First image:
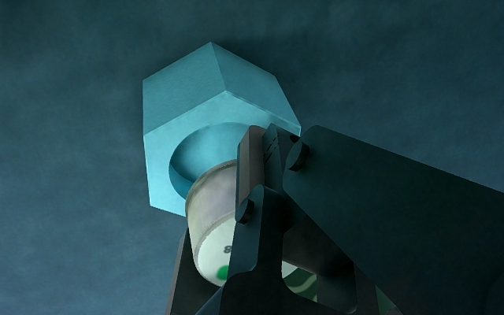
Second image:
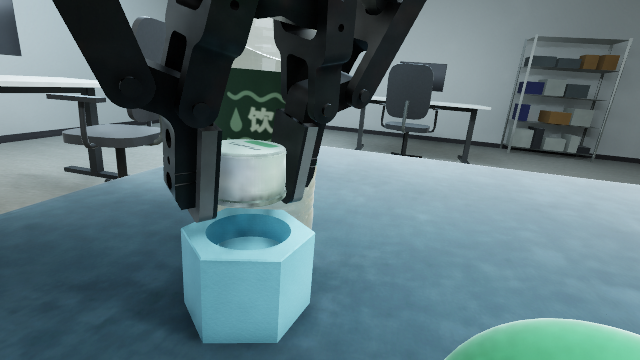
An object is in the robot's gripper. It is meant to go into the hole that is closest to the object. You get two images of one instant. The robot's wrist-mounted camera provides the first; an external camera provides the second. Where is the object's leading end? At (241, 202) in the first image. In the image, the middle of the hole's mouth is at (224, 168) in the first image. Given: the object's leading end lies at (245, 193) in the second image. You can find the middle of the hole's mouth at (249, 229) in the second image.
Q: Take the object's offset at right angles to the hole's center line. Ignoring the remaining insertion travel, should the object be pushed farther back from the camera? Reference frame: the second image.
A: No.
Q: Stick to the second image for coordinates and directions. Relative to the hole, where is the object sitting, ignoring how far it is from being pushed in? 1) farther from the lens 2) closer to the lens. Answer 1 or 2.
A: 1
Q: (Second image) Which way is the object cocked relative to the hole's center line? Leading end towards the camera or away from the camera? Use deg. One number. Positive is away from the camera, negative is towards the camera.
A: 0.0
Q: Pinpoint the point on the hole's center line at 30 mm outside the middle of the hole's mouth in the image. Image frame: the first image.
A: (240, 236)
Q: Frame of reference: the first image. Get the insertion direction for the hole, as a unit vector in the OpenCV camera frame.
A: [-0.20, -0.60, 0.78]
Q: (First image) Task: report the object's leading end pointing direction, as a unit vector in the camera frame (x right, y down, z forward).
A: [-0.20, -0.59, 0.78]
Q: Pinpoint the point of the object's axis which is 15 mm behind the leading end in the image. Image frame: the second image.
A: (245, 158)
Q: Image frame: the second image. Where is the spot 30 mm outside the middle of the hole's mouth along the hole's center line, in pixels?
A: (250, 161)
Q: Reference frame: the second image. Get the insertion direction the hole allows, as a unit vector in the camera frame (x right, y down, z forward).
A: [-0.08, 0.96, 0.28]
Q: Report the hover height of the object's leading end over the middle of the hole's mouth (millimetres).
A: 15.6
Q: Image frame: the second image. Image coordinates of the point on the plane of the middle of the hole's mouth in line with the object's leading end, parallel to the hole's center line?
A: (245, 227)
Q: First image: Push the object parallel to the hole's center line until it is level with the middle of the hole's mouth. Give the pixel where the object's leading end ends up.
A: (232, 169)
